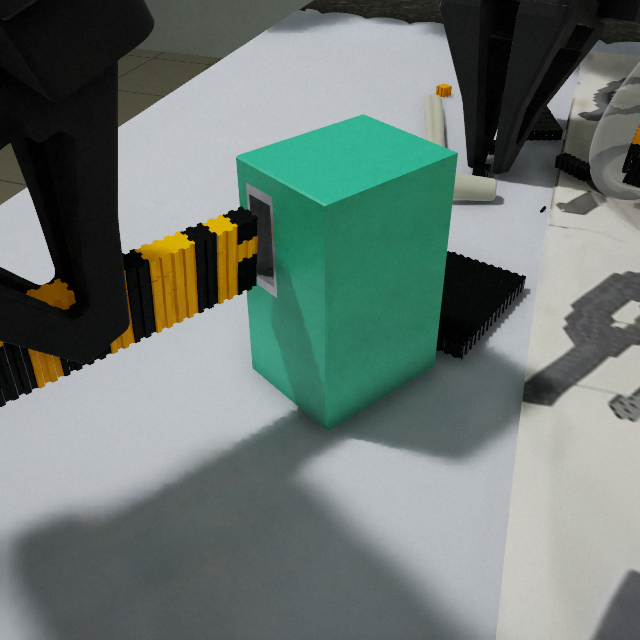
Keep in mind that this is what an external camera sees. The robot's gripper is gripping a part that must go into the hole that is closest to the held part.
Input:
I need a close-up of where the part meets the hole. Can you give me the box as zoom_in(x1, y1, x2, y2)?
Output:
zoom_in(0, 50, 380, 430)
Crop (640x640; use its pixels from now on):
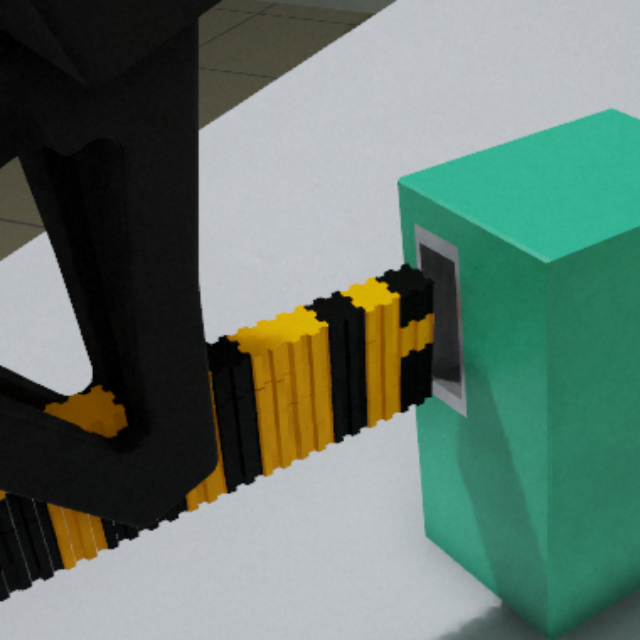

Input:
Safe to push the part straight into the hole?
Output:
No. Roll the part 9° counterclockwise, as seen from its back end. Then slide it straight in.

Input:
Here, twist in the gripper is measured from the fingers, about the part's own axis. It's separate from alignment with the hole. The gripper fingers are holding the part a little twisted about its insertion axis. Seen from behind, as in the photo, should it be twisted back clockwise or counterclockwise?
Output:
Counterclockwise

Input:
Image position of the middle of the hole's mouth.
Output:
(441, 322)

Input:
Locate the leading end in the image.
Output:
(422, 331)

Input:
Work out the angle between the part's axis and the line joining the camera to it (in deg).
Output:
62°

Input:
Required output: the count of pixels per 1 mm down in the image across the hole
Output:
6.2

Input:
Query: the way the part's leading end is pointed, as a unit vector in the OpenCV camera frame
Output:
[0.76, -0.40, 0.51]

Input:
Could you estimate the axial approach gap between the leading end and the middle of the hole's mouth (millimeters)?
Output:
3.8 mm

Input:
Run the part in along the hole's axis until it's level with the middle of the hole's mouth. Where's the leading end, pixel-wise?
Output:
(441, 323)

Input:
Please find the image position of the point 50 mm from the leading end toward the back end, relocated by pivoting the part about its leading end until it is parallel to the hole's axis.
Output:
(131, 450)
